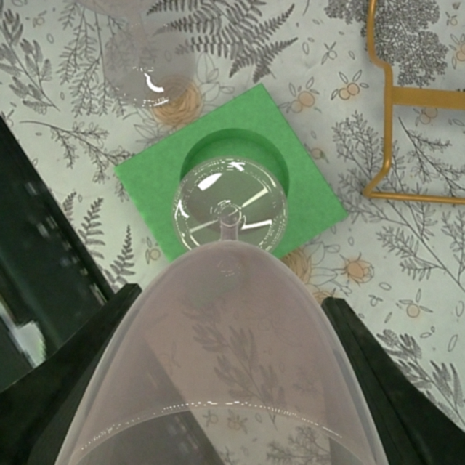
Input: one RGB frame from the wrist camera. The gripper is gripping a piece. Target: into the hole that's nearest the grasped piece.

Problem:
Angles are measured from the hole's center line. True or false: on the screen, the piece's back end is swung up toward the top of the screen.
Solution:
False

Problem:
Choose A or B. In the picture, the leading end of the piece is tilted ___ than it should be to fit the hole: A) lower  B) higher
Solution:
B

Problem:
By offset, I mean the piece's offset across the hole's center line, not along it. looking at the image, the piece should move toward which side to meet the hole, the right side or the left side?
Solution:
the right side

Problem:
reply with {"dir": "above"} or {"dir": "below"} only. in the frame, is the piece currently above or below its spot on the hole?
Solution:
{"dir": "below"}

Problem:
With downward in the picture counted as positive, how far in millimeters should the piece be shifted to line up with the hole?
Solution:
-24.9 mm
